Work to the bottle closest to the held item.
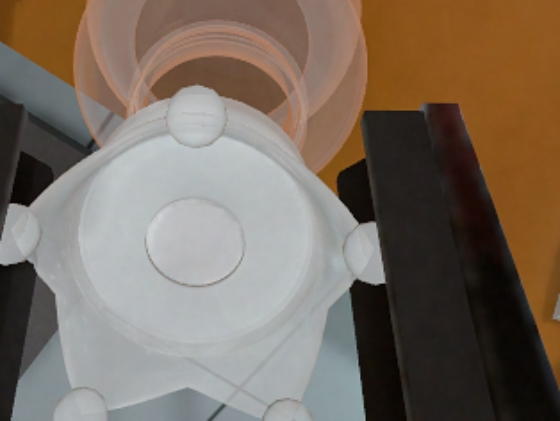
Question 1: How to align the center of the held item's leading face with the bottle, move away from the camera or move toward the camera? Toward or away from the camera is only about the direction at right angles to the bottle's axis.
Toward
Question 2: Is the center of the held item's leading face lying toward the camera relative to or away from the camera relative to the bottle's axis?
Away
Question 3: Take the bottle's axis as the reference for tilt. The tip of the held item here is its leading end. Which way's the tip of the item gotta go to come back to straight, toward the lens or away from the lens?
Toward
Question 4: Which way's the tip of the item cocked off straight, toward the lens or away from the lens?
Away
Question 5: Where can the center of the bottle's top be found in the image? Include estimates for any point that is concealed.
x=215, y=130
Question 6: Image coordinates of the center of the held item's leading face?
x=199, y=201
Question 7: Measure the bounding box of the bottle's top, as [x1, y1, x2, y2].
[125, 46, 304, 208]
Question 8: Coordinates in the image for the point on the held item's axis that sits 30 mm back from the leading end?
x=188, y=303
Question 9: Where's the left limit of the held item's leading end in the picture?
x=89, y=192
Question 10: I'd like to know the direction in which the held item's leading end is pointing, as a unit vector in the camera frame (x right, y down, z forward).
[0.02, -0.22, 0.98]
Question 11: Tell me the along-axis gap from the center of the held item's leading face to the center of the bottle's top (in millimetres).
21.4 mm
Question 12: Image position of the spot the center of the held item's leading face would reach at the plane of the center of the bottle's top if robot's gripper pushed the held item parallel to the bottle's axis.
x=205, y=147
